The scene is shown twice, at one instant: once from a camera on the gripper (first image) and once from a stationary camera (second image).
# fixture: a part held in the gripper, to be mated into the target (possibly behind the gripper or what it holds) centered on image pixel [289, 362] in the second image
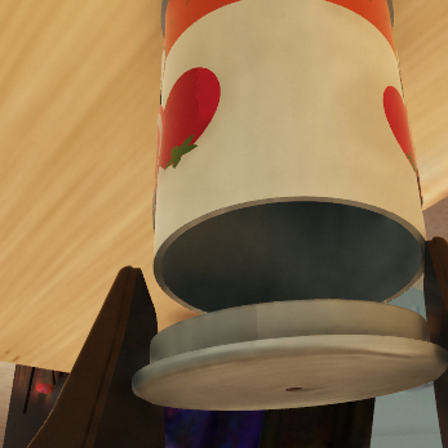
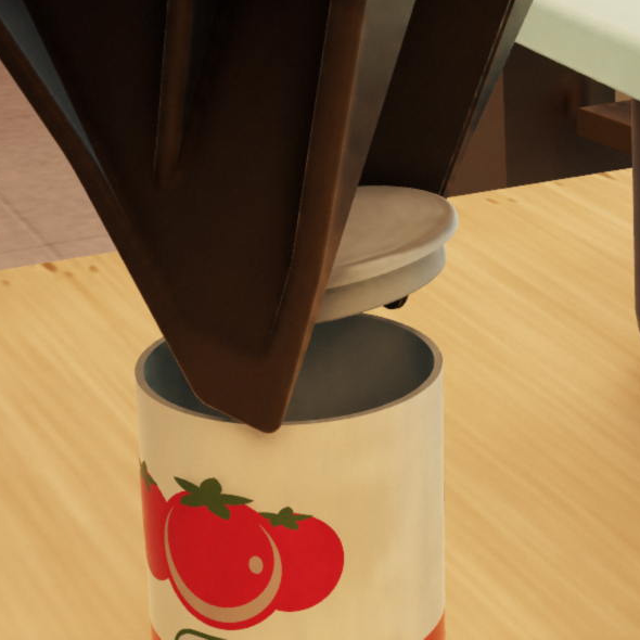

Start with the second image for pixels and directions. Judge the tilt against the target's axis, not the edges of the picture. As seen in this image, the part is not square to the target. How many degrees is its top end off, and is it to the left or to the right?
7.6 degrees, to the left
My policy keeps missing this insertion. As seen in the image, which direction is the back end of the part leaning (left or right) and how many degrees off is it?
Left, 7.6 degrees
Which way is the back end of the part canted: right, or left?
It's canted left.
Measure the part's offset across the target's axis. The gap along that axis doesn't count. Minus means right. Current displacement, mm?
-2 mm
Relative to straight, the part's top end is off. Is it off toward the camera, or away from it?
away
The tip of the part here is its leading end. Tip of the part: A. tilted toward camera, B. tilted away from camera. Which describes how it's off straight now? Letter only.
A
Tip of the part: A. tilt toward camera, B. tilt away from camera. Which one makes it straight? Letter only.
B
